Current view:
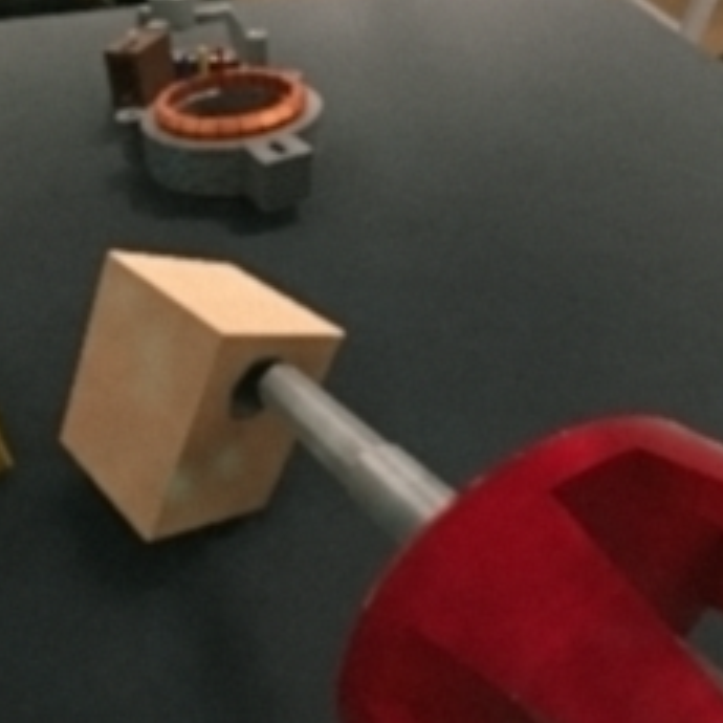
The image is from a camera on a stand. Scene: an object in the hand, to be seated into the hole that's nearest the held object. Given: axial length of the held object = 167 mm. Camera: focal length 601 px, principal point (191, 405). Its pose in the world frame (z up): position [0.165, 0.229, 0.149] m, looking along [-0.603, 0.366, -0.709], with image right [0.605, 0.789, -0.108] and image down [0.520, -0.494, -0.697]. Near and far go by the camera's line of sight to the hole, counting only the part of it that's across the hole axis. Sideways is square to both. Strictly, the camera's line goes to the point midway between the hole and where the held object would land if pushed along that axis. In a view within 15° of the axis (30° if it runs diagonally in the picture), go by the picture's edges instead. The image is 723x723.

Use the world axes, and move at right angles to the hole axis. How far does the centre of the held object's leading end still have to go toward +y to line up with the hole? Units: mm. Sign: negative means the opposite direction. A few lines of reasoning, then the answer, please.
Move toward the bottom of the picture ≈ 3.6 mm, along [0.00, -0.82, -0.57]
Move away from the viewer ≈ 0.7 mm, along [0.00, 0.57, -0.82]
y: 3.6 × -0.82 + 0.7 × 0.57 = -2.6 mm
=> -2.6
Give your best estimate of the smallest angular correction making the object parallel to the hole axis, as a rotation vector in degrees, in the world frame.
[0, 14, 15]
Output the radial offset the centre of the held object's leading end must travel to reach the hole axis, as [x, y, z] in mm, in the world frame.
[0.0, -2.6, -2.7]
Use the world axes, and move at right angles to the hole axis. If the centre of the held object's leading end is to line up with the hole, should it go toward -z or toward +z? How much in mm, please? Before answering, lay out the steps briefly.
Move toward the bottom of the picture ≈ 3.6 mm, along [0.00, -0.82, -0.57]
Move away from the viewer ≈ 0.7 mm, along [0.00, 0.57, -0.82]
z: 3.6 × -0.57 + 0.7 × -0.82 = -2.6 mm
=> -z, 2.6 mm
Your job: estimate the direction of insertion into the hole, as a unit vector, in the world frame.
[-1.00, 0.00, 0.00]
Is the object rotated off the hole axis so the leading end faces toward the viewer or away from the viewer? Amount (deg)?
Away, 20°
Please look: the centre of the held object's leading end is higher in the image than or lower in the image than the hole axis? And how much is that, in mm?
Higher, 3.6 mm
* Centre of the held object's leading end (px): (277, 384)
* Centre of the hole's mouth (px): (256, 388)
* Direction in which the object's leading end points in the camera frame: [-0.34, -0.45, 0.83]
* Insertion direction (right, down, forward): [-0.61, -0.52, 0.60]
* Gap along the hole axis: 4.4 mm
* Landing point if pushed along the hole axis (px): (264, 374)
